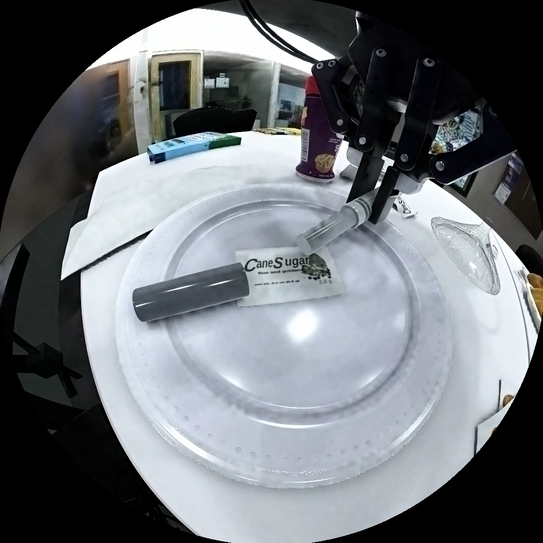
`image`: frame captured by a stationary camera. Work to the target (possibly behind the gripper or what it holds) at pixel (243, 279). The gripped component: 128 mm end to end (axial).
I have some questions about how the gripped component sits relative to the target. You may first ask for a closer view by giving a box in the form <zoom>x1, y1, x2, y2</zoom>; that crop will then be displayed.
<zoom>200, 160, 420, 380</zoom>
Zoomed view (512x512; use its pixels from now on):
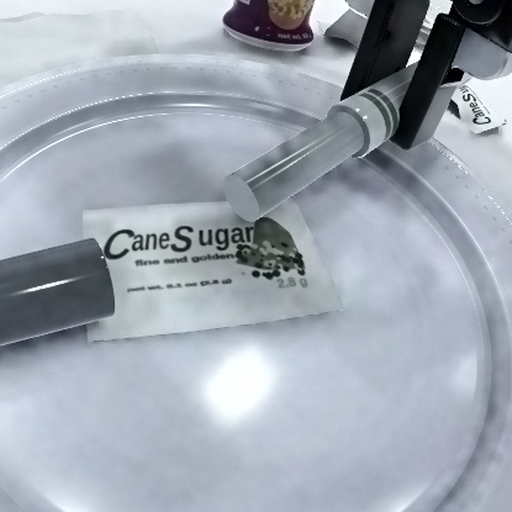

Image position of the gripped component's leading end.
(240, 198)

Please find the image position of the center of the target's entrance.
(101, 277)

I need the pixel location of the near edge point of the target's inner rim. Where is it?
(110, 277)

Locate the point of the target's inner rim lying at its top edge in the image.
(92, 239)

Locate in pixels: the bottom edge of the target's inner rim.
(111, 315)

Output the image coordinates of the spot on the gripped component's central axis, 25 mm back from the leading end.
(319, 149)

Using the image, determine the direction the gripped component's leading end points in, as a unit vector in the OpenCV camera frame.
[-0.80, 0.52, -0.29]

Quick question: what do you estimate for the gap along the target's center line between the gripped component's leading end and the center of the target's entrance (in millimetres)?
30.9 mm

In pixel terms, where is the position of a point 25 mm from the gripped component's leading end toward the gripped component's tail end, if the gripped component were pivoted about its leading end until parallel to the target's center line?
(329, 181)

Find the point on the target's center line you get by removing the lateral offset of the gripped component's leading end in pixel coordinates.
(248, 240)

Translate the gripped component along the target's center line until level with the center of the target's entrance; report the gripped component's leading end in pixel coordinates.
(91, 230)

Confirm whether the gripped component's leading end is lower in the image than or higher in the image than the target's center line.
higher

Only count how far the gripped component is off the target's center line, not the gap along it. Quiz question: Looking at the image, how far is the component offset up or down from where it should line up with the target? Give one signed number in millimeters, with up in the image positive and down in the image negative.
+8.6 mm

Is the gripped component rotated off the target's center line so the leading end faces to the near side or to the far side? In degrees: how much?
far side, 1 degree

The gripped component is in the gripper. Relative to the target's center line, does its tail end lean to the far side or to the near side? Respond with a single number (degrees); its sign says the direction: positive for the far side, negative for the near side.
-1

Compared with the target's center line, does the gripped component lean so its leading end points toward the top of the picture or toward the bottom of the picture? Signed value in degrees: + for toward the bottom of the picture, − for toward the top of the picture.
+18

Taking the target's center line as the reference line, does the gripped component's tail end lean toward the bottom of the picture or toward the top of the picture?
up

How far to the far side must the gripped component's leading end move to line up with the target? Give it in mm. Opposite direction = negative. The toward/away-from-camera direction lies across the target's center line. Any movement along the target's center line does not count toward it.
+0.7

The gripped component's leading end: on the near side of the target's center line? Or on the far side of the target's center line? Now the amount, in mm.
near side, 0.7 mm
